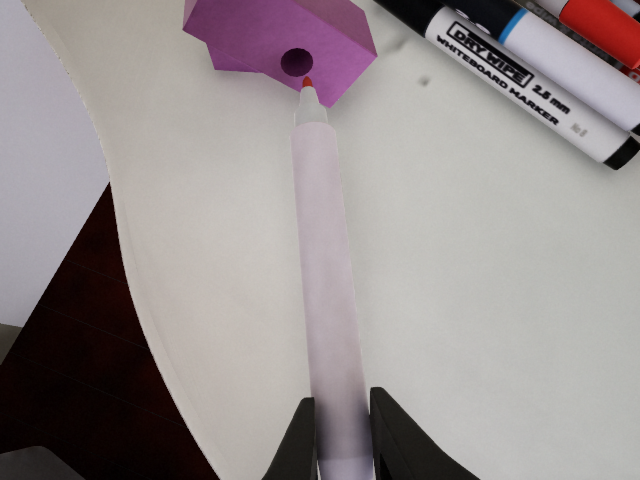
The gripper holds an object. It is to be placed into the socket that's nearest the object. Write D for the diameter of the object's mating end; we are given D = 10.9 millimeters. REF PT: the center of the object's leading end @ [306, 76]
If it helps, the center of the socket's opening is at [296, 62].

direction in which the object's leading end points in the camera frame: [-0.09, -0.93, 0.34]
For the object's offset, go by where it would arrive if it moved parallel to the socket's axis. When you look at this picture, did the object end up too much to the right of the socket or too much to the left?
right
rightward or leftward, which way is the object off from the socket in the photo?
rightward
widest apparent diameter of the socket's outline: 33 px
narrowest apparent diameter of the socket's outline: 28 px
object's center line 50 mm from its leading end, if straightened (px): [324, 191]
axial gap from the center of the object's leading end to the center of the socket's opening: 13.7 mm
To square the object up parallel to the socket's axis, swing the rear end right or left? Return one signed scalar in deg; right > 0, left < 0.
+2
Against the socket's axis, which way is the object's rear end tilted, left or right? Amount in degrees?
left, 2°
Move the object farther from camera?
Yes
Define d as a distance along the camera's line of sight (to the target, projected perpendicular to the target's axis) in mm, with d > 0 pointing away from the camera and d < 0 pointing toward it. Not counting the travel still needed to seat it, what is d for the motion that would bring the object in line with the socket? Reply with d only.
3.9
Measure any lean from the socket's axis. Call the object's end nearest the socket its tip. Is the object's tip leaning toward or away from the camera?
It's leaning toward the camera.
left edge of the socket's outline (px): [280, 65]
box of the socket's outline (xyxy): [280, 48, 313, 76]
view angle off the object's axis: 49°
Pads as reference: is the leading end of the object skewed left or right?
left
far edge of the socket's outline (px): [299, 76]
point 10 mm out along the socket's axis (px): [299, 80]
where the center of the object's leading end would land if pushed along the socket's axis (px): [302, 52]
